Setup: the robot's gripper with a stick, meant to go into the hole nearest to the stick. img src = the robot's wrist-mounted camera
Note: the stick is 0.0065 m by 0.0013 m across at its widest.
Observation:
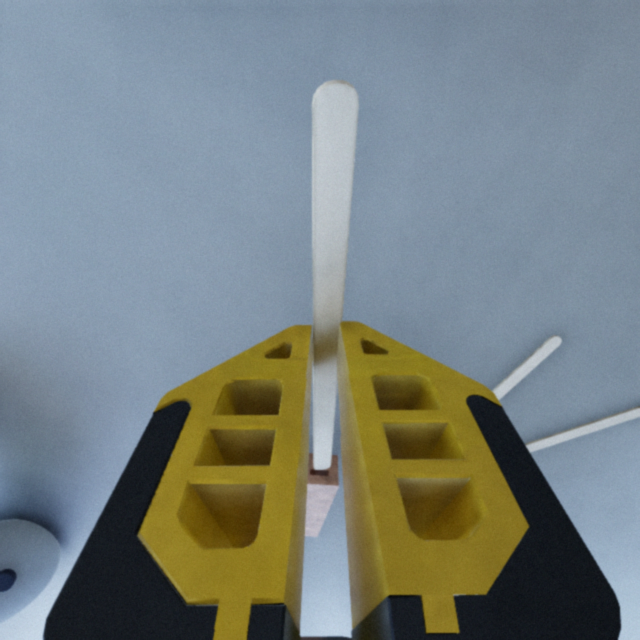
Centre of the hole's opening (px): [319, 472]
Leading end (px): [322, 468]
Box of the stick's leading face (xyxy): [314, 465, 329, 471]
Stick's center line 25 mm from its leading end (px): [323, 441]
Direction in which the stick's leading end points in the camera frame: [-0.01, 0.63, 0.78]
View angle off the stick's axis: 20 deg
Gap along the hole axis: 4 mm
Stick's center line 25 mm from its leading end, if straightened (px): [333, 434]
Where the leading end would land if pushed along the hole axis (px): [320, 473]
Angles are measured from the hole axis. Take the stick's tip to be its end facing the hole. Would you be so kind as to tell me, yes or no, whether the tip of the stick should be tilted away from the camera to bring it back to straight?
No
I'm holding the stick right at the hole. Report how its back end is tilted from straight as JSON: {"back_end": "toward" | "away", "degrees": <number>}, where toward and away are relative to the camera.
{"back_end": "toward", "degrees": 8}
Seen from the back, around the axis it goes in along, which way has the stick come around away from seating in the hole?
Counterclockwise
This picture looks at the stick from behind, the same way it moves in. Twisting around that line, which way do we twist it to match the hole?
Clockwise.
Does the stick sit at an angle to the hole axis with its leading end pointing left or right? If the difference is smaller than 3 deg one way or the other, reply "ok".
Right
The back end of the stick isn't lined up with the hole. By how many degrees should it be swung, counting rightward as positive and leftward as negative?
+6°
